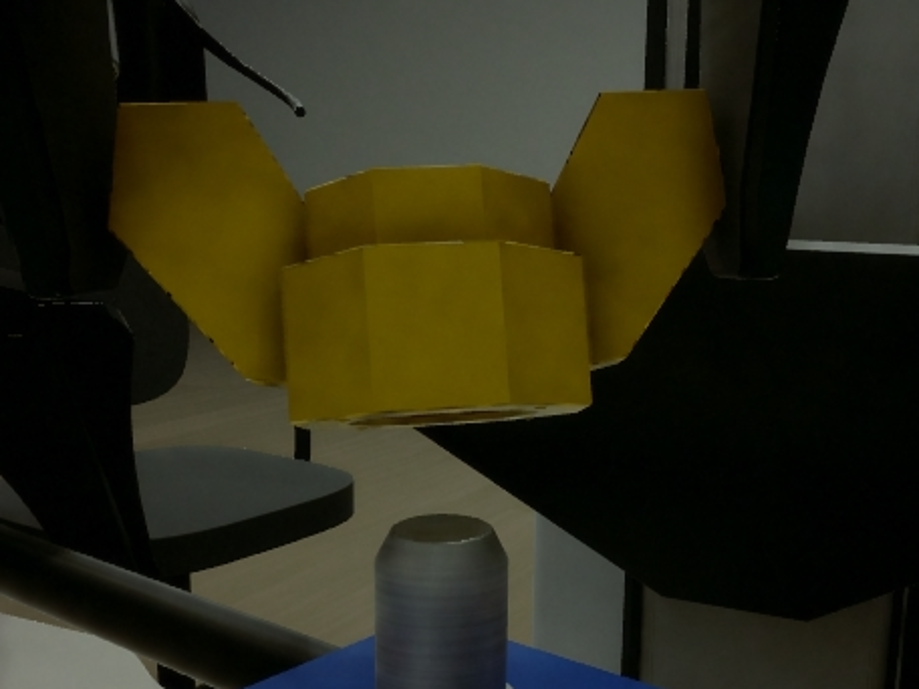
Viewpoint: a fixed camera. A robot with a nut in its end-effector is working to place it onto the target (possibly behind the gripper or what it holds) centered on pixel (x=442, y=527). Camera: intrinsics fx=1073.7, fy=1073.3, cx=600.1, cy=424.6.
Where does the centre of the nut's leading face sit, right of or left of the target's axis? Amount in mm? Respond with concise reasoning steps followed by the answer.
Bottom at (444,420), target at (442,527)
Gap along the axis ≈ 12.4 mm
Pushed straight on, it lands at (444,520)
Its miss has a component of 1.9 px right
Scale that way ≈ 8.37 px/mm
Offset = 1.9 / 8.37 = 0.2 mm
So: 0.2 mm right

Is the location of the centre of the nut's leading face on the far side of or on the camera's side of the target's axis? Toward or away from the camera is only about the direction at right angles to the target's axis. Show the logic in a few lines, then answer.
Bottom at (444,420), target at (442,527)
Gap along the axis ≈ 12.4 mm
Pushed straight on, it lands at (444,520)
Its miss has a component of 7.0 px away from the camera
Scale that way ≈ 2.4 px/mm
Offset = 7.0 / 2.4 = 2.9 mm
So: far side

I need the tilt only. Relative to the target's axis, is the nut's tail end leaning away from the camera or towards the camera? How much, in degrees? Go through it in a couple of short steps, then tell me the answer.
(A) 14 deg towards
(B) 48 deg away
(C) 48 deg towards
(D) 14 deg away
If it were straight, the nut would be seen about 79° from end-on
It's seen about 93° from end-on
Its tail end leans 93 - 79 = 14° away from the camera, so its bottom points towards the camera
So: D

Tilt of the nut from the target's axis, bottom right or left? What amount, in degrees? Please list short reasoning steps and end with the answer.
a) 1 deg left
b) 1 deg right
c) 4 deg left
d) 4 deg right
Bottom at (444,420)
30 mm back along its center line: (428,173)
If it were straight, that would be at (445,163)
The difference has a component of 18.1 px left
At about 8.61 px/mm, that's 18.1 / 8.61 = 2.1 mm
Its tail end leans asin(2.1 / 30) = 4° that way, so its bottom points right
So: d

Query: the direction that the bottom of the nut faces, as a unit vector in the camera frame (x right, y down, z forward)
[0.07, 1.00, -0.04]

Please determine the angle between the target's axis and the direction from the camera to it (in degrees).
73
